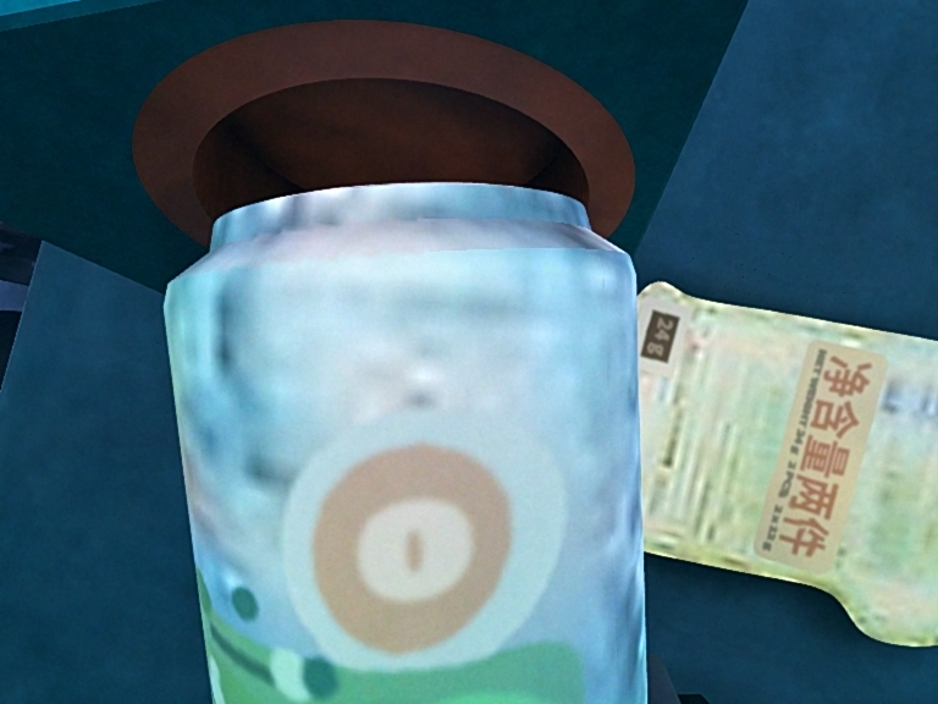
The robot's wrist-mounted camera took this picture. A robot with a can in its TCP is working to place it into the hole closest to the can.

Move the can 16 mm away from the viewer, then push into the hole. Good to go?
No. Tilt the can's back end 5° to the left and 19° toward the viewer, pivoting on its leading end. Then make that move, and push it straight in.
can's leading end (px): (408, 224)
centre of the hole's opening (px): (402, 224)
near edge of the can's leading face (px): (418, 174)
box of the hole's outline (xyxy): [192, 77, 589, 291]
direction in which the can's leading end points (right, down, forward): [-0.06, -0.99, -0.10]
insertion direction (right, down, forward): [-0.03, -0.97, 0.24]
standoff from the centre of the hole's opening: 9 mm
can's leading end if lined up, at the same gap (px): (402, 275)
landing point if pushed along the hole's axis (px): (408, 162)
